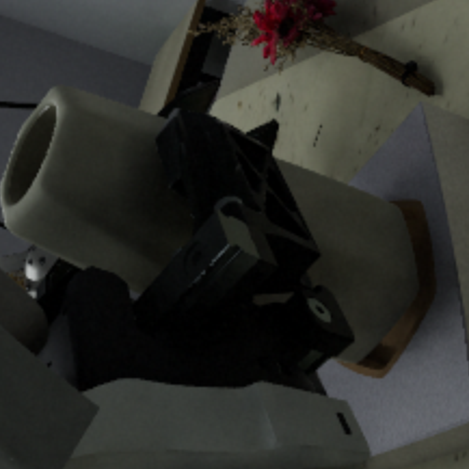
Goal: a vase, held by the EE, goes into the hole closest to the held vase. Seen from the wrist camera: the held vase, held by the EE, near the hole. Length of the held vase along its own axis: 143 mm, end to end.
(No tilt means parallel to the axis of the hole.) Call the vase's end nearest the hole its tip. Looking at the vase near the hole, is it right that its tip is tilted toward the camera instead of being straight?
No

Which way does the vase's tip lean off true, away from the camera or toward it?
Away

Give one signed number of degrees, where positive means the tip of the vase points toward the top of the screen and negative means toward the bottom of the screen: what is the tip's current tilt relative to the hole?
-4

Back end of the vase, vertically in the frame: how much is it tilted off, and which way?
4°, up
